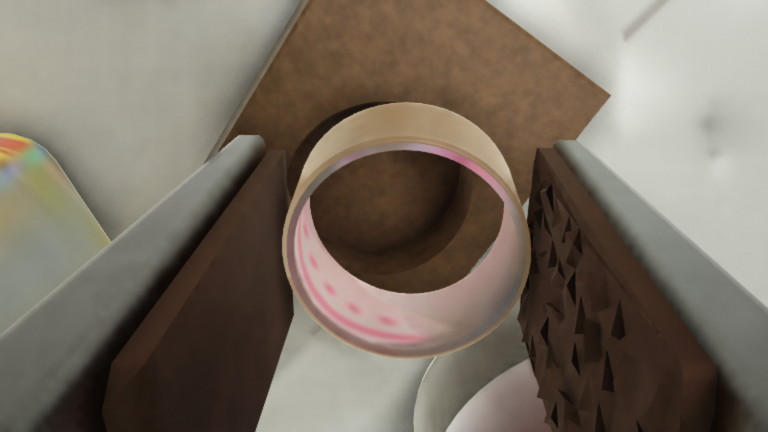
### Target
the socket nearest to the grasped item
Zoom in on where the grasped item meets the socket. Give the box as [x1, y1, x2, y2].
[150, 0, 550, 400]
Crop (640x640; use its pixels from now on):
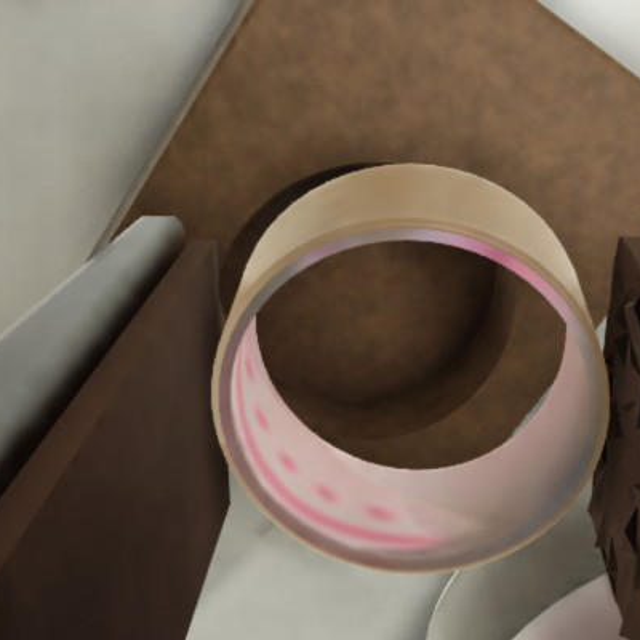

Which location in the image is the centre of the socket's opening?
(368, 311)

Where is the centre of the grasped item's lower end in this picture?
(408, 335)

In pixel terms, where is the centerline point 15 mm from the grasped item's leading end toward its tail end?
(405, 408)

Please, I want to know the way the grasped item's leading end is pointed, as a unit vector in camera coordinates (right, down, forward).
[0.04, -0.39, 0.92]

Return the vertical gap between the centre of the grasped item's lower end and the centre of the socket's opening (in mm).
30 mm

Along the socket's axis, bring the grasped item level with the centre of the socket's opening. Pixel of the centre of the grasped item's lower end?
(366, 227)

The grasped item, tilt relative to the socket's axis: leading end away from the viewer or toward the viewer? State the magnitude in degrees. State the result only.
Away, 6°

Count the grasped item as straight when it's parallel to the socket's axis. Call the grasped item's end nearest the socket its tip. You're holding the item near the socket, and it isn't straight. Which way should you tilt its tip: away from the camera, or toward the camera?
toward

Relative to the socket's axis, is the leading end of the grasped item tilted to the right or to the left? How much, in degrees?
Right, 9°

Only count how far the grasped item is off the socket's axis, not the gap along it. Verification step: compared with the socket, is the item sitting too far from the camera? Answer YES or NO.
NO

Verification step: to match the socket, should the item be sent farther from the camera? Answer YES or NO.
YES
